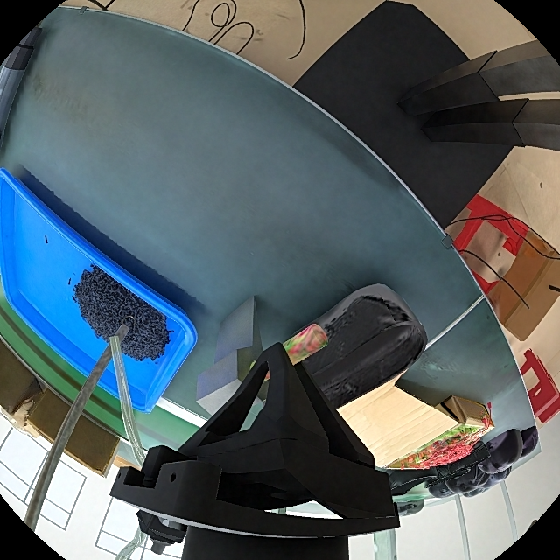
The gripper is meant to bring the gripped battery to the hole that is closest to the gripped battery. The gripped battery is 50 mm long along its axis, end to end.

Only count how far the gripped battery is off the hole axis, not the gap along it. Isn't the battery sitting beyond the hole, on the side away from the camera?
No

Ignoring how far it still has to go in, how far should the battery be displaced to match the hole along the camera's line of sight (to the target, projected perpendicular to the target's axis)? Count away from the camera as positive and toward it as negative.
+4 mm

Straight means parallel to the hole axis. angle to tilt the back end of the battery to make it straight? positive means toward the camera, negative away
+3.1°

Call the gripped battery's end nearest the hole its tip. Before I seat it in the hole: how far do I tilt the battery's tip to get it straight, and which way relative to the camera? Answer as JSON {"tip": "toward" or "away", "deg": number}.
{"tip": "away", "deg": 3.1}
